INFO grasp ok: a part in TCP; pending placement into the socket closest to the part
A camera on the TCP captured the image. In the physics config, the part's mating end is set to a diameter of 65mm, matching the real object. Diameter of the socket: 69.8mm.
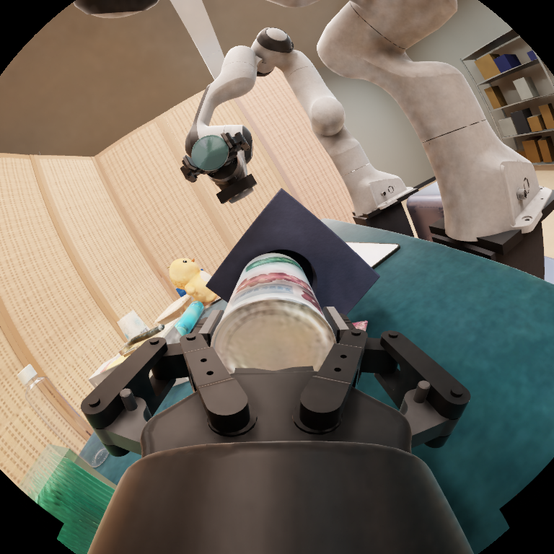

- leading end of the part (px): (273, 286)
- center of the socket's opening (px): (281, 285)
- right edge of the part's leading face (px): (306, 282)
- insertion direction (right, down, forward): [-0.03, -0.27, 0.96]
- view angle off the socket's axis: 18°
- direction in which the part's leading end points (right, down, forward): [-0.02, -0.28, 0.96]

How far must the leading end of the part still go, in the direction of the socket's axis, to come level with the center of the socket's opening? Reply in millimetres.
Unclear from this far: about 0 to 9 mm. A closer look would settle it.
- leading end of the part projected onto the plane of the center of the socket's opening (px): (273, 286)

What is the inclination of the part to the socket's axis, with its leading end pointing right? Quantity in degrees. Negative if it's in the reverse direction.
1
